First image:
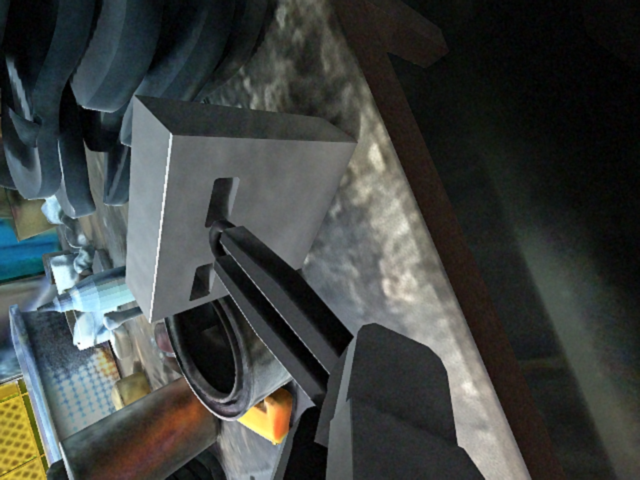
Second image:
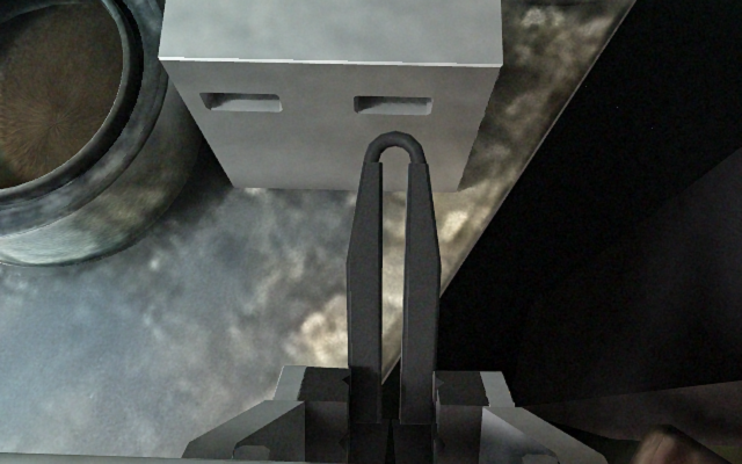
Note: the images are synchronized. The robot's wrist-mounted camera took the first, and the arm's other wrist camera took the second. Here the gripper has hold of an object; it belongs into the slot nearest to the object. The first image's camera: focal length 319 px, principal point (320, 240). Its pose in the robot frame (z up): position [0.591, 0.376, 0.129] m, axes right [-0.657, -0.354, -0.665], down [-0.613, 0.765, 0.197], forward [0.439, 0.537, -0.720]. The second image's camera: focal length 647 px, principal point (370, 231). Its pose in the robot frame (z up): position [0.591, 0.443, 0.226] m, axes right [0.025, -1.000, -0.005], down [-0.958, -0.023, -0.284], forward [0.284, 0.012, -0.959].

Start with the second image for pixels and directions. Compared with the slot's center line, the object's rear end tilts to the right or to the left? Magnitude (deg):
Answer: 0°

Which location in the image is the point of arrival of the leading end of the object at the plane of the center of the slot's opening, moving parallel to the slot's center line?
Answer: (396, 84)

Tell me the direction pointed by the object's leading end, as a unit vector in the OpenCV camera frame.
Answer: [0.03, -0.96, 0.28]

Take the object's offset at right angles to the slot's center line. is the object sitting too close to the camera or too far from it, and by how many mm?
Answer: too close to the camera, 11.4 mm

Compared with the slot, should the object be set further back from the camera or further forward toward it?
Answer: Further back

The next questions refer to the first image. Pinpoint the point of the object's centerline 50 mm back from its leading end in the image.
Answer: (313, 347)

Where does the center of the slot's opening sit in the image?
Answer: (222, 203)

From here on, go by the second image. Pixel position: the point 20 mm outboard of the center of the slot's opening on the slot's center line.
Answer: (391, 174)

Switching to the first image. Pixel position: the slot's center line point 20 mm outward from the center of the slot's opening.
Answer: (253, 236)

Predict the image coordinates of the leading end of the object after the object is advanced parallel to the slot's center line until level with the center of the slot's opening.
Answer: (192, 205)

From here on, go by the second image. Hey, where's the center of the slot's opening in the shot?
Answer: (392, 105)

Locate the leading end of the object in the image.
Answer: (395, 131)

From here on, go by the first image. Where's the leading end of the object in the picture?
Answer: (211, 228)

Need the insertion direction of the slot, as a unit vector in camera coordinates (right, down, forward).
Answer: [-0.66, -0.61, 0.44]

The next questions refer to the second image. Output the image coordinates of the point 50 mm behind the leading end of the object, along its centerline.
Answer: (392, 332)
